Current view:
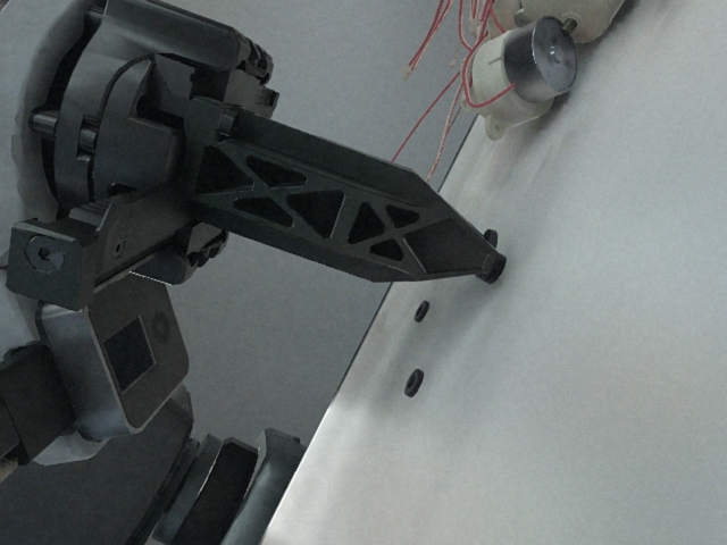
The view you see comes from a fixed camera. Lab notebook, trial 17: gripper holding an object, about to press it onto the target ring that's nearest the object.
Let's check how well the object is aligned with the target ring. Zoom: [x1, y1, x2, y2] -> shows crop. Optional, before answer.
[450, 180, 570, 300]
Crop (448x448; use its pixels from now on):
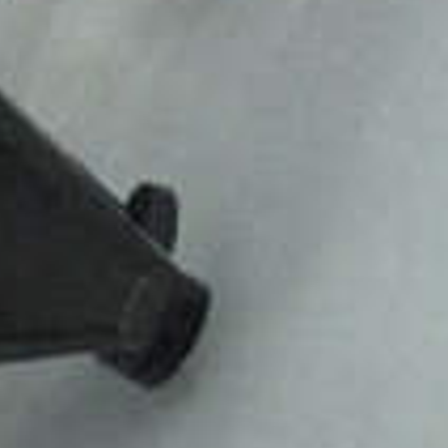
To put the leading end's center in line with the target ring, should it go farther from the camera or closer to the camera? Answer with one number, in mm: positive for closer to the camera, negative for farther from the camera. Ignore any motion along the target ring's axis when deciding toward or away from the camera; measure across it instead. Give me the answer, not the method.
-7
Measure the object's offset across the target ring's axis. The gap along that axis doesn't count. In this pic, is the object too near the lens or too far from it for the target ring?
Too near
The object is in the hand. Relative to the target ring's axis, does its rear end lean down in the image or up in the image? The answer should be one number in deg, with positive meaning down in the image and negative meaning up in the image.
14
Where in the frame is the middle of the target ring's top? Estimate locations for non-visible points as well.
(125, 309)
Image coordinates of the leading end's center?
(154, 251)
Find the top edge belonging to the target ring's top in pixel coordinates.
(157, 254)
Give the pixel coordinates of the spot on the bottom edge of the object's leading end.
(135, 313)
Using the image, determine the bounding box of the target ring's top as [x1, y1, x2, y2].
[91, 254, 160, 363]
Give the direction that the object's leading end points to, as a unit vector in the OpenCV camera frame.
[0.97, 0.25, 0.05]
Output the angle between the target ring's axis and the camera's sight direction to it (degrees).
73°
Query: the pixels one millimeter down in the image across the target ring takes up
13.1
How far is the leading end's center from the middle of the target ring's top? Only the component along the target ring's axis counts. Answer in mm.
2 mm
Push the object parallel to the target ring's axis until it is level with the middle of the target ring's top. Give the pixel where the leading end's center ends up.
(181, 266)
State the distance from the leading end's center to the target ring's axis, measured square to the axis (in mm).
8 mm
